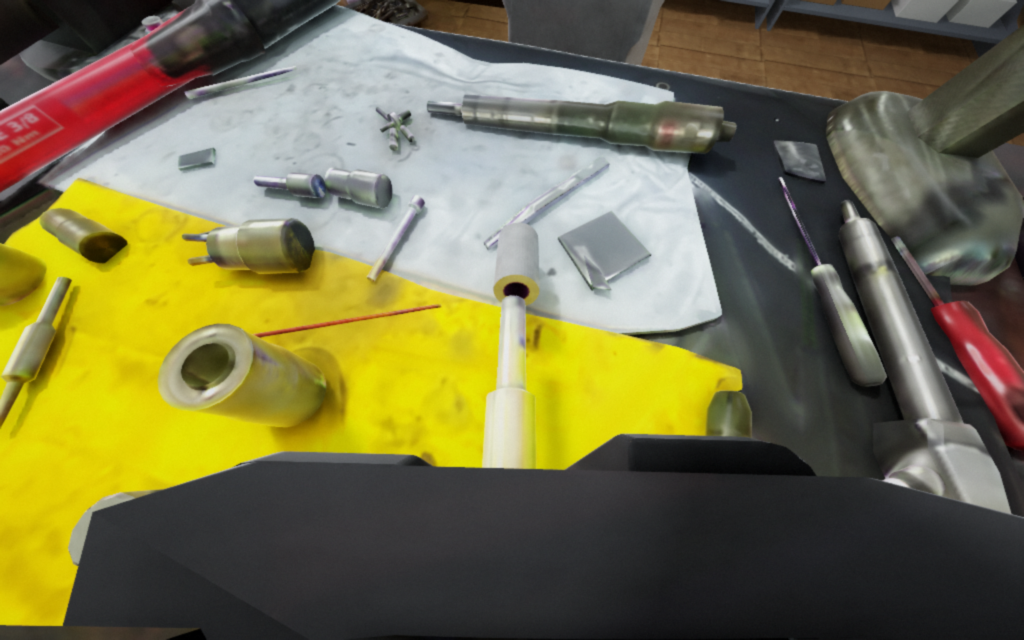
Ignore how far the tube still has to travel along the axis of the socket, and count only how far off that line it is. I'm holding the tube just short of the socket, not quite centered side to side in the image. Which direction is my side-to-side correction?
Rightward.

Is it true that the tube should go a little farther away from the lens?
Yes

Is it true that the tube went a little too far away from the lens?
No

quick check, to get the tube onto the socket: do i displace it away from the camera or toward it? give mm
away from the camera, 5 mm

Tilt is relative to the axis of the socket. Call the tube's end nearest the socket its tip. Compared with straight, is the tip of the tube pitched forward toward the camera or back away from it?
The tip is pitched forward toward the camera.
